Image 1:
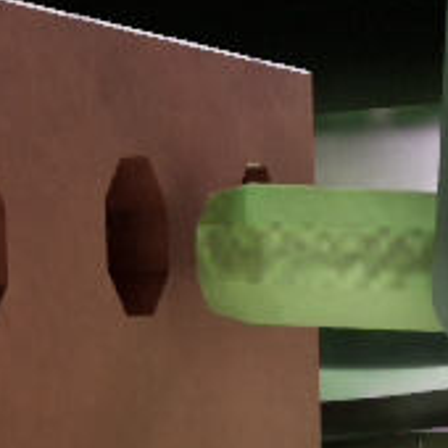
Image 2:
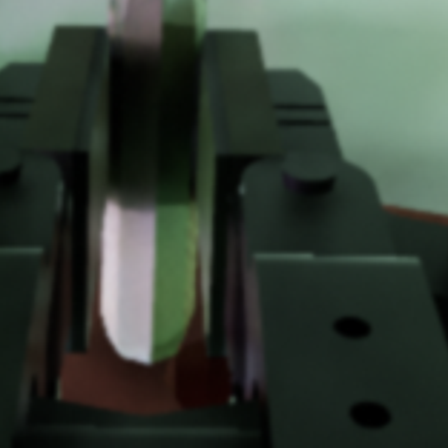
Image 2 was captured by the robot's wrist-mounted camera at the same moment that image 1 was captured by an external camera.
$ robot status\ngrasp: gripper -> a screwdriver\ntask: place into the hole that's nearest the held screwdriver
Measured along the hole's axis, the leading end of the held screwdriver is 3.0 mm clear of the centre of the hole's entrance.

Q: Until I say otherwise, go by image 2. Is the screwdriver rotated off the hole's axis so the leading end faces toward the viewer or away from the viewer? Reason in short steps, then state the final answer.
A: If it were straight, the screwdriver would be seen about 48° from end-on
It's seen about 50° from end-on
Its back end leans 50 - 48 = 2° away from the viewer, so its leading end points toward the viewer
Answer: toward
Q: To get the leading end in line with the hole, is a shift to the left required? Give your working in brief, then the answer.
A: Leading end at [147, 335], hole at [214, 376]
Gap along the axis ≈ 3.0 mm
Pushed straight in, it lands at [147, 352]
Its miss has a component of 67.3 px to the left
Scale that way ≈ 7.72 px/mm
Offset = 67.3 / 7.72 = 8.7 mm
Answer: no
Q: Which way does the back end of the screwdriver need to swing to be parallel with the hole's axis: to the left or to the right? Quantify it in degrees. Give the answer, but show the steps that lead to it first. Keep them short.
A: Leading end at [147, 335]
30 mm back along its center line: [151, 137]
If it were straight, that would be at [144, 141]
The difference has a component of 6.4 px to the right
At about 8.23 px/mm, that's 6.4 / 8.23 = 0.8 mm
Its back end leans asin(0.8 / 30) = 2° that way, so its leading end points to the left
Answer: left, 2°
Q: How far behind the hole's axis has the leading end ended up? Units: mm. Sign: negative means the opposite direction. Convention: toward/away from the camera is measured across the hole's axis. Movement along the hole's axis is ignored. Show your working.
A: Image 2: leading end at [147, 335], hole at [214, 376]
Image 1: leading end at [217, 252], hole at [138, 235]
Let g be the gap along the axis, d the offset away from image 2's camera, and s the offset to the right in image 2
s ≈ -8.7 mm
In image 2 it looks 4.8 mm out along the axis: 0.72 g + 0.69 d + 0.02 s = 4.8
In image 1 it looks 1.5 mm across the axis (down is positive): 0.96 d + 0.28 s = 1.5
Solving: g = 3.0 mm, d = 4.1 mm
Answer: 4.1
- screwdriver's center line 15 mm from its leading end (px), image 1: [386, 258]
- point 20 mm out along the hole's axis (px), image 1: [379, 234]
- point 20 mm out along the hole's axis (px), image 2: [216, 250]
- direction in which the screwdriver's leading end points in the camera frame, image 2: [-0.03, 0.93, 0.36]
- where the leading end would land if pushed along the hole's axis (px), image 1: [183, 252]
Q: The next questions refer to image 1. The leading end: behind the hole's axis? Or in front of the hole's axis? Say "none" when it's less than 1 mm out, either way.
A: behind
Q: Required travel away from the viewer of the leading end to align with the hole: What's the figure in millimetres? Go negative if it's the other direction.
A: -9.6
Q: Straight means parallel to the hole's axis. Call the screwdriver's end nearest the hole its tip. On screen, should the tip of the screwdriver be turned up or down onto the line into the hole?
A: down
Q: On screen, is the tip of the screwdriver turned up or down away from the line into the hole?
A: up
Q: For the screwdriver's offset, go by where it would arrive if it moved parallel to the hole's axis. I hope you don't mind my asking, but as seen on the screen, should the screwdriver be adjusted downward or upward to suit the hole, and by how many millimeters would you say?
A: Upward, 1.5 mm
